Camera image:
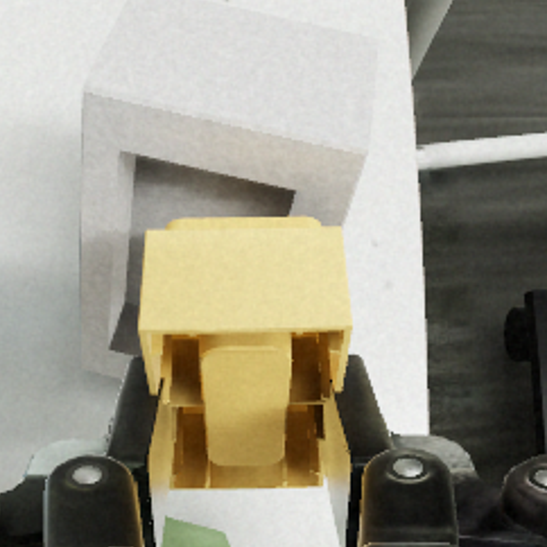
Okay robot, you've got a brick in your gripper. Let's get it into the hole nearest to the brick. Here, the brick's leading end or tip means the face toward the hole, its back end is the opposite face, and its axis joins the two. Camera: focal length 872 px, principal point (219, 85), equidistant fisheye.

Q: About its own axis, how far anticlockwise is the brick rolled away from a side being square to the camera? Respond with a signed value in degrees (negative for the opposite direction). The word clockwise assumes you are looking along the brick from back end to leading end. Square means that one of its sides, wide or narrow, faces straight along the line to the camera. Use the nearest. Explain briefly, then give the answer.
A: Across its leading end, its midline runs from (174, 313) to (313, 311)
Square to the camera, that would run from (174, 314) to (313, 311)
So it's rolled about 0°
Final answer: 0
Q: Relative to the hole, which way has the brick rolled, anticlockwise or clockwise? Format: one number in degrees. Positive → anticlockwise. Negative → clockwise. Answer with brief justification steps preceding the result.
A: Across its leading end, its midline runs from (174, 313) to (313, 311)
Matched to the hole, that would run from (174, 308) to (312, 317)
So it's rolled about 8° anticlockwise
Final answer: 8
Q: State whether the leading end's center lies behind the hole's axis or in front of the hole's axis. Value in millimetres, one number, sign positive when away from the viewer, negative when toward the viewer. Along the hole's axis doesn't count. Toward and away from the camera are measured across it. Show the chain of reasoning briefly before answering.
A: Leading end at (244, 313), hole at (190, 282)
Gap along the axis ≈ 6.2 mm
Pushed straight in, it lands at (249, 288)
Its miss has a component of 8.8 px toward the viewer
Scale that way ≈ 3.07 px/mm
Offset = 8.8 / 3.07 = 2.9 mm
Final answer: -2.9
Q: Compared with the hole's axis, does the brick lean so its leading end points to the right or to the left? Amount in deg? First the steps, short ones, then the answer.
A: Leading end at (244, 313)
20 mm back along its center line: (245, 405)
If it were straight, that would be at (224, 400)
The difference has a component of 22.1 px to the right
At about 5.62 px/mm, that's 22.1 / 5.62 = 3.9 mm
Its back end leans asin(3.9 / 20) = 11° that way, so its leading end points to the left
Final answer: Left, 11 degrees
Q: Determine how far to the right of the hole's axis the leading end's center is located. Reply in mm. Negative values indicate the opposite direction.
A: 11.6
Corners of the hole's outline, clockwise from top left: (118, 149), (300, 191), (246, 382), (108, 349)
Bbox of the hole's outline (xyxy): [108, 149, 300, 382]
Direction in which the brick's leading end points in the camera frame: [0.00, -0.66, 0.75]
